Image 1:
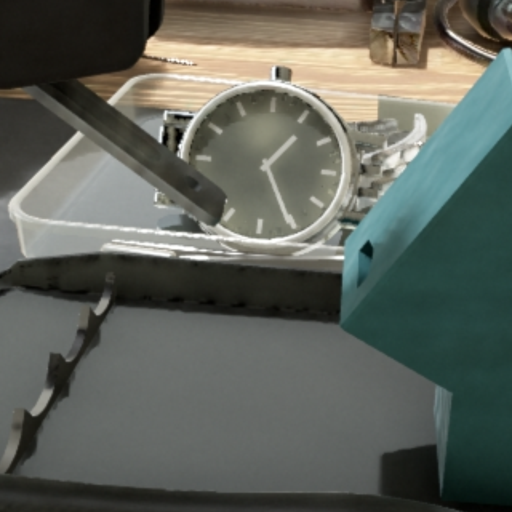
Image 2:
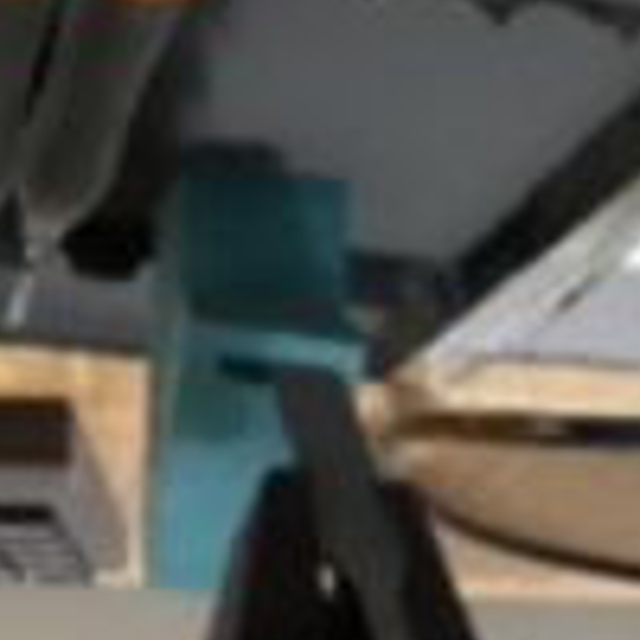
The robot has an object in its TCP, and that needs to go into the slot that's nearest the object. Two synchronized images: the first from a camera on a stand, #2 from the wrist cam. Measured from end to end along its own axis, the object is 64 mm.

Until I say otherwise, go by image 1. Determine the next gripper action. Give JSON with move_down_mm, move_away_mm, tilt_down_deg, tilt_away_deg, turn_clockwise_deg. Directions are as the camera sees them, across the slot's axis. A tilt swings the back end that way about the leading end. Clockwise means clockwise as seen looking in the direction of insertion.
{"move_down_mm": -3.6, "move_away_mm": -4.2, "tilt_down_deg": 6, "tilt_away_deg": 2, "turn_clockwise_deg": 0}
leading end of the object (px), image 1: (222, 211)
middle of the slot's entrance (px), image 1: (365, 260)
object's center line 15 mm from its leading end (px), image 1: (98, 119)
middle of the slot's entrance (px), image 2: (256, 373)
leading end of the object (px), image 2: (305, 369)
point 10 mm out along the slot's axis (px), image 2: (267, 402)
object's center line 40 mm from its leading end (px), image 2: (373, 592)
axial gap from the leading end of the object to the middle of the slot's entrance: 15 mm
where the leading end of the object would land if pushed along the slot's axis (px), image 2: (286, 328)
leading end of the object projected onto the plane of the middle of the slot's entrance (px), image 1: (339, 282)
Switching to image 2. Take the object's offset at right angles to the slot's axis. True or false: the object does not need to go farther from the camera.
False
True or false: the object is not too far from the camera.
True
